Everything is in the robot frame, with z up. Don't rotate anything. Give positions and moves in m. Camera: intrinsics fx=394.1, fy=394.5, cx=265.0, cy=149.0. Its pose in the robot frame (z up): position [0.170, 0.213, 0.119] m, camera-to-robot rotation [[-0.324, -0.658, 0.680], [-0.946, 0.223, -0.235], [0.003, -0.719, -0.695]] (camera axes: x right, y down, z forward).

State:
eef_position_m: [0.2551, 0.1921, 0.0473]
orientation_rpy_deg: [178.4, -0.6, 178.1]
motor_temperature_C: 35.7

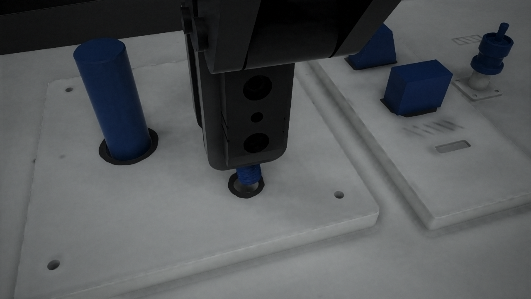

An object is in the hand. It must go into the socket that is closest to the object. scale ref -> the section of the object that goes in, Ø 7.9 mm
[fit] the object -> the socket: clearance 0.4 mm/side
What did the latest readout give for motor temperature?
35.7 C
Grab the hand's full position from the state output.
[0.2551, 0.1921, 0.0473]
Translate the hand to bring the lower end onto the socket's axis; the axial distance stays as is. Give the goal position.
[0.2574, 0.1930, 0.0473]
